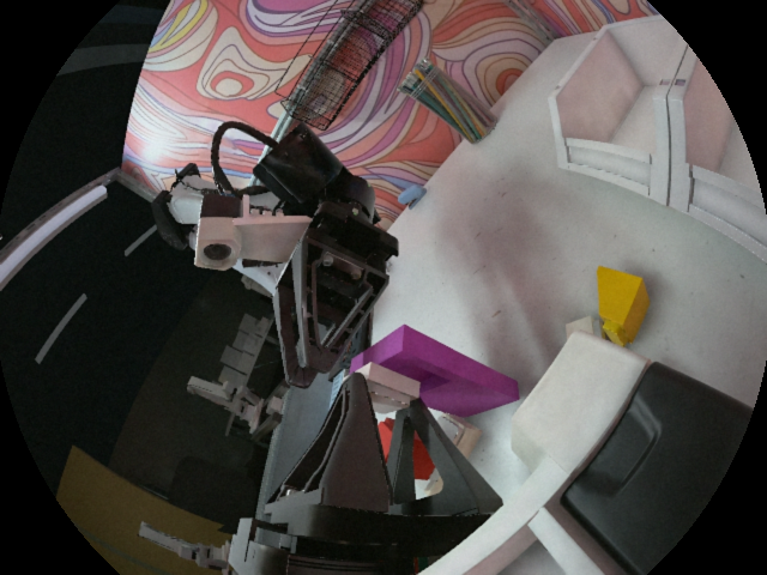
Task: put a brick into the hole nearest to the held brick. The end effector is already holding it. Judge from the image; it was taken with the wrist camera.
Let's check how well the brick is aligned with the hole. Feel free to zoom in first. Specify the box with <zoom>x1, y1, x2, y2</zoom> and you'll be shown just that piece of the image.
<zoom>330, 210, 560, 440</zoom>
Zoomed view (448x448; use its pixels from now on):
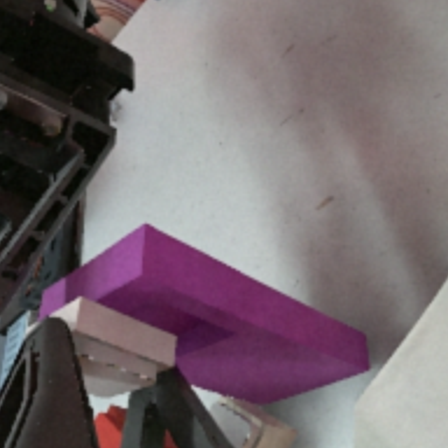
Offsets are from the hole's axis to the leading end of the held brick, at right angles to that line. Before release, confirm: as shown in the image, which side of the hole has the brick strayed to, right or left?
Left
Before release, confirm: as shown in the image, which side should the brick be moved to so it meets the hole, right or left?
Right
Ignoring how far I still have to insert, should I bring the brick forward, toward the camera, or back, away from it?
I should bring it back.
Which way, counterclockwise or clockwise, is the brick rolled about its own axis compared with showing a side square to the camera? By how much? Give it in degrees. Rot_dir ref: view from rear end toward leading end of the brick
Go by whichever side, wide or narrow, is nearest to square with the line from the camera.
clockwise, 30°
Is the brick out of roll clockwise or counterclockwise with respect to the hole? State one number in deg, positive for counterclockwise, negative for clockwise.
1
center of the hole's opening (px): x=160, y=334
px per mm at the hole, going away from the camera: 1.3
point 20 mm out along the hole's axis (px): x=156, y=396
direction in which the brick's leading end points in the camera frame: [0.14, -0.71, 0.69]
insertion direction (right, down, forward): [0.11, -0.72, 0.69]
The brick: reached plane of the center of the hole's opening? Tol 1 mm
no
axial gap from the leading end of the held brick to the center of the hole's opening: 4.7 mm
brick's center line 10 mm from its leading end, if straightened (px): x=94, y=364
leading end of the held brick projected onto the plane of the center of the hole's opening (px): x=100, y=318
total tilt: 2°
